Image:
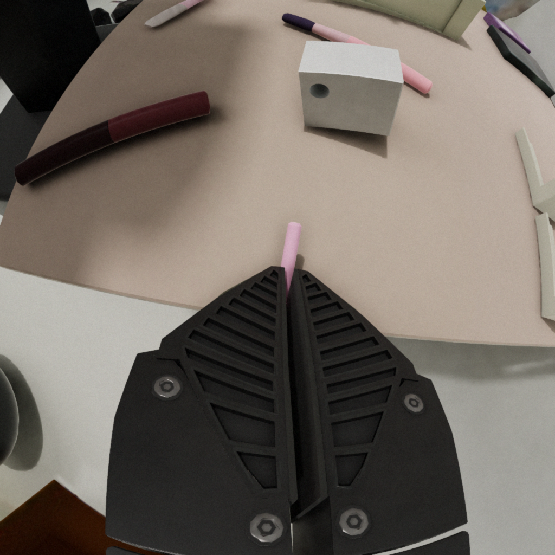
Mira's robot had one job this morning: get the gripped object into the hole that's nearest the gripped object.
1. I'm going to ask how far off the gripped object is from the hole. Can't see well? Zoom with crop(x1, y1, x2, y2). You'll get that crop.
crop(140, 30, 450, 340)
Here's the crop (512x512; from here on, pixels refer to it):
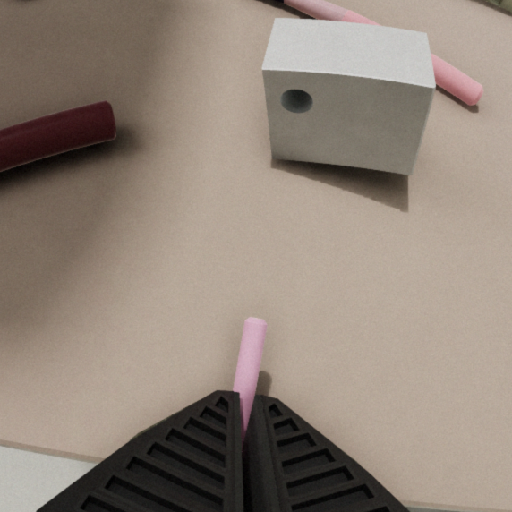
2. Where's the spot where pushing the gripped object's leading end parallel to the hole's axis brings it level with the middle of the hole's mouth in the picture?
[294, 102]
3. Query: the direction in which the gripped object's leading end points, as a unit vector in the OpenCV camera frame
[0.16, -0.95, -0.27]
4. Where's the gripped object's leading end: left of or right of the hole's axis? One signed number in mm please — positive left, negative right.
0
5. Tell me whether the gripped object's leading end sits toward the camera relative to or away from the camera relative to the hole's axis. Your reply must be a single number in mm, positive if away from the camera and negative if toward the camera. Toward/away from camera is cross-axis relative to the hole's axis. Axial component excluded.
1
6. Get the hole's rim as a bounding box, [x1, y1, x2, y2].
[280, 89, 313, 113]
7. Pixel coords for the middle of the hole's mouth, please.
[296, 101]
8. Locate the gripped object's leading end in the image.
[256, 318]
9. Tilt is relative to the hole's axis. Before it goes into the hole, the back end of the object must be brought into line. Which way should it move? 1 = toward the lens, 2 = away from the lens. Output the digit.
1
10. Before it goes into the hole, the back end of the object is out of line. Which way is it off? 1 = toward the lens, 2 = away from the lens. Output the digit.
2
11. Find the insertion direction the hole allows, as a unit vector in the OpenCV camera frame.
[0.18, -0.96, 0.20]
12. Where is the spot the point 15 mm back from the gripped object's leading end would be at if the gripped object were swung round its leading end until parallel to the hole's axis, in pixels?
[243, 394]
